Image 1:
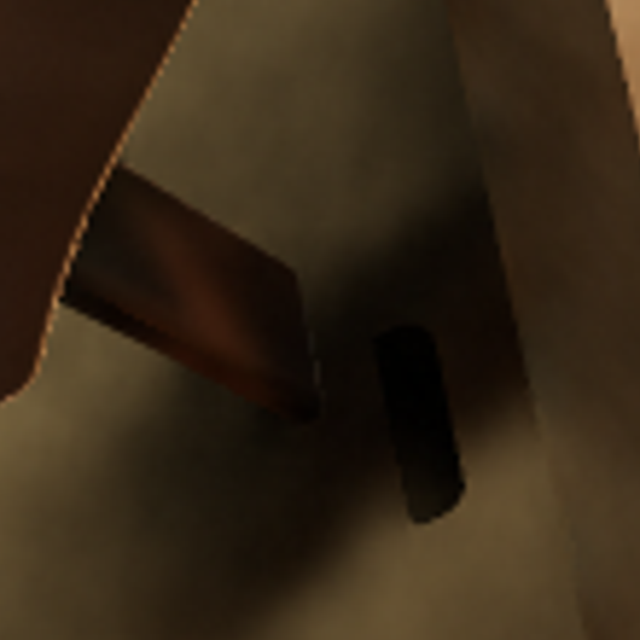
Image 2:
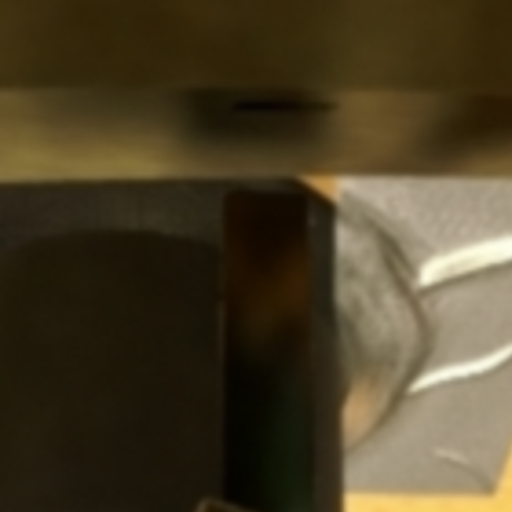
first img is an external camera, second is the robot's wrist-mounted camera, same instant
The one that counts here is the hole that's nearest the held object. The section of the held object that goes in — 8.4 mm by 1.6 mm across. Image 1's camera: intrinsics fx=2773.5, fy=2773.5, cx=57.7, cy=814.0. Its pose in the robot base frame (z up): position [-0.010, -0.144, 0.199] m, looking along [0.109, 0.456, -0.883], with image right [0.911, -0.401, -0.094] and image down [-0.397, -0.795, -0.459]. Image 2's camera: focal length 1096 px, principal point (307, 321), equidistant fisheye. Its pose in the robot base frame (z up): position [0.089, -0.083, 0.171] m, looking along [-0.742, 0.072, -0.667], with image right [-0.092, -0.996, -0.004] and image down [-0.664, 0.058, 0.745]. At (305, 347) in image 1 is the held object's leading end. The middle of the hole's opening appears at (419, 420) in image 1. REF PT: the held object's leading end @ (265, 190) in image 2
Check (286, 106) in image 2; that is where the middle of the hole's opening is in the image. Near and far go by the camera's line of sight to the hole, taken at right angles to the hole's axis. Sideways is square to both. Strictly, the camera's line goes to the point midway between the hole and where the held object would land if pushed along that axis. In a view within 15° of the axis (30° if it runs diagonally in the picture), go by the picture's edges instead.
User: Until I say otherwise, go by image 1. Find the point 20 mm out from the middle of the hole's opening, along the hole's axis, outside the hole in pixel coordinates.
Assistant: (162, 320)
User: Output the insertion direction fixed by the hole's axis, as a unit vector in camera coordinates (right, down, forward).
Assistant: [0.65, 0.11, 0.75]
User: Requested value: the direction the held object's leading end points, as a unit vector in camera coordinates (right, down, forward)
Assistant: [0.60, 0.17, 0.78]
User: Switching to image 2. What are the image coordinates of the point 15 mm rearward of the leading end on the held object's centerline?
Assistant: (270, 352)
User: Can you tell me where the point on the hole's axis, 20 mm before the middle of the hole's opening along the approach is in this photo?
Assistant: (297, 320)
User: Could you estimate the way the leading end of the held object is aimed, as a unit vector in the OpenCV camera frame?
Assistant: [-0.03, -0.99, 0.13]
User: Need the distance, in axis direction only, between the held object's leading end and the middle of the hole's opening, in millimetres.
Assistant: 7.8
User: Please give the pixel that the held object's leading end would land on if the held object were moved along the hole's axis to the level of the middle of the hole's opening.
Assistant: (261, 108)
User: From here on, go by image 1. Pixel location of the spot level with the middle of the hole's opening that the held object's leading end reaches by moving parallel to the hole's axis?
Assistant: (398, 385)
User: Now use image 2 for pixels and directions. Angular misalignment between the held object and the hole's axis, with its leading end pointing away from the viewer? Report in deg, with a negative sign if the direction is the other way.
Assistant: 5
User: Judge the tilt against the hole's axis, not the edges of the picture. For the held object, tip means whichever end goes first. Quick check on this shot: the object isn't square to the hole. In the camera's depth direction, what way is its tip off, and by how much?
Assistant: Away from the camera, 5°
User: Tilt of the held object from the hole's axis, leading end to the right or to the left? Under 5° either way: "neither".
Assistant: neither
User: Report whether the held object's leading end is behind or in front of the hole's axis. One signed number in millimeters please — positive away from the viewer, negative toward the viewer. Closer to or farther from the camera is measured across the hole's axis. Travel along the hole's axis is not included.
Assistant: 0.2
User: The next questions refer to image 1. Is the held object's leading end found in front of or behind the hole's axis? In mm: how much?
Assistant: 1.9 mm behind
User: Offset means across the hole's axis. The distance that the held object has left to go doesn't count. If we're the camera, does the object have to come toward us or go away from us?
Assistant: toward us
